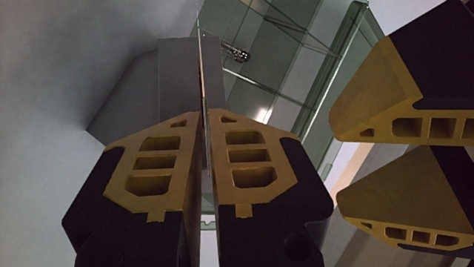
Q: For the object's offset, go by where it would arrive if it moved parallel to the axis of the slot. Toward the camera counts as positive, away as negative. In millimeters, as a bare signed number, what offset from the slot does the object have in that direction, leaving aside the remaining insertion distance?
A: 24.2
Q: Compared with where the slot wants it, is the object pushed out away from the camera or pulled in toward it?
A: Pulled in
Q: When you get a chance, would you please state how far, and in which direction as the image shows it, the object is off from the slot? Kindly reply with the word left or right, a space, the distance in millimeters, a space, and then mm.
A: right 0.7 mm
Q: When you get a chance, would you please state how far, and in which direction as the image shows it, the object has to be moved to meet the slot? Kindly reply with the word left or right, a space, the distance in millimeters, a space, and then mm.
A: left 0.7 mm
